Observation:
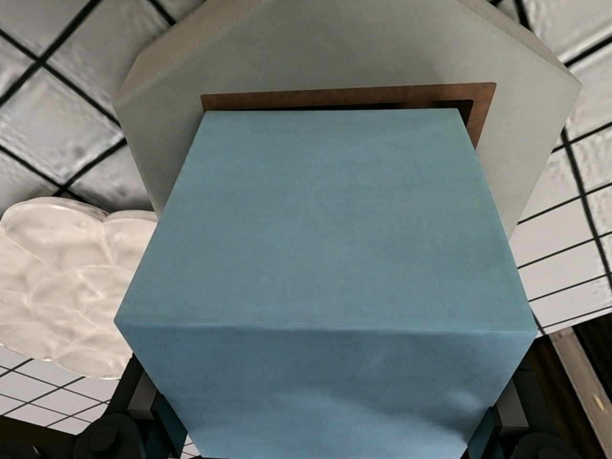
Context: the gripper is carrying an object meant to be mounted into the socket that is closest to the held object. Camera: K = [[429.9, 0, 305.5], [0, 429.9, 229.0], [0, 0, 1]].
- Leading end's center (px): (329, 202)
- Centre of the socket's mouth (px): (343, 197)
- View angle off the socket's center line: 43°
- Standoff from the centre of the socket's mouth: 5.7 mm
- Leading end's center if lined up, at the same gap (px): (344, 208)
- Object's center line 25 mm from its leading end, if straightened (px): (335, 259)
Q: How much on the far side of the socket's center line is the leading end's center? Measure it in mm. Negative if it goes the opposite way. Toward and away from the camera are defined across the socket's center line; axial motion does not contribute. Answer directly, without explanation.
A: -3.6
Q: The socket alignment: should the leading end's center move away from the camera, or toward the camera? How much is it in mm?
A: Away, 3.6 mm
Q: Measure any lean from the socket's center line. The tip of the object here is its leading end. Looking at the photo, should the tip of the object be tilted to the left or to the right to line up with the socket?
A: To the left.
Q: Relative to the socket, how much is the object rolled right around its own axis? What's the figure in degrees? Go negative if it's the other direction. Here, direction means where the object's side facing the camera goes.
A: -1
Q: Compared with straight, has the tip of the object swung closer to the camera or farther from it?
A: farther
